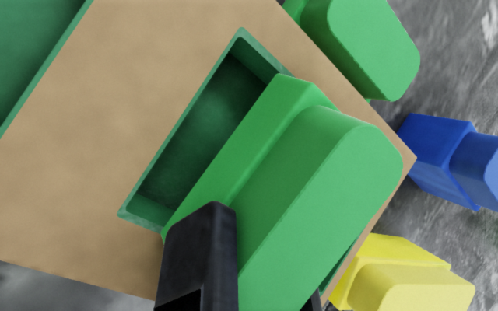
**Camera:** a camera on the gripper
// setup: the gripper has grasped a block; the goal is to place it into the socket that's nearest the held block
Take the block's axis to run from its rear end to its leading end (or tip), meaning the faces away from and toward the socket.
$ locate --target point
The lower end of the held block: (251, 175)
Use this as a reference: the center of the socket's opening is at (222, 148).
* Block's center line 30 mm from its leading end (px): (301, 226)
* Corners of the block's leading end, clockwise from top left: (277, 71), (331, 124), (229, 259), (158, 233)
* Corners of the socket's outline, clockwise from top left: (239, 34), (305, 96), (208, 245), (123, 210)
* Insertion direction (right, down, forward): [-0.43, -0.26, 0.86]
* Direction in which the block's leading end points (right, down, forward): [-0.42, -0.38, 0.82]
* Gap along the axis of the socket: 4.4 mm
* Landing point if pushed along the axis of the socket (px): (245, 171)
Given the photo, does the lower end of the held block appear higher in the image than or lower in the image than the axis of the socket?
Lower
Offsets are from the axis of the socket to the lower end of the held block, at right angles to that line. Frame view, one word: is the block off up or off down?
down
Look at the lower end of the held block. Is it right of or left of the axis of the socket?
Right
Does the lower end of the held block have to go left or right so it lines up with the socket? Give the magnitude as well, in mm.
Left, 8.4 mm
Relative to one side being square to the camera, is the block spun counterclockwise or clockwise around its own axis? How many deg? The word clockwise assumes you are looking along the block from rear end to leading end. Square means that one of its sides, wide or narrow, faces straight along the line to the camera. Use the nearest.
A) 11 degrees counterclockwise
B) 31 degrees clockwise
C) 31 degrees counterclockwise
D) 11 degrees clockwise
A
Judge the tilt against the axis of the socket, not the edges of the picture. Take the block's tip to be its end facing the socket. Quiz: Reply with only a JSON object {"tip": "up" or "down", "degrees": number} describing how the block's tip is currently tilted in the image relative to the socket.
{"tip": "up", "degrees": 7}
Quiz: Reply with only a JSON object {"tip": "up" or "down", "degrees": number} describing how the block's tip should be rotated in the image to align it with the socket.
{"tip": "down", "degrees": 7}
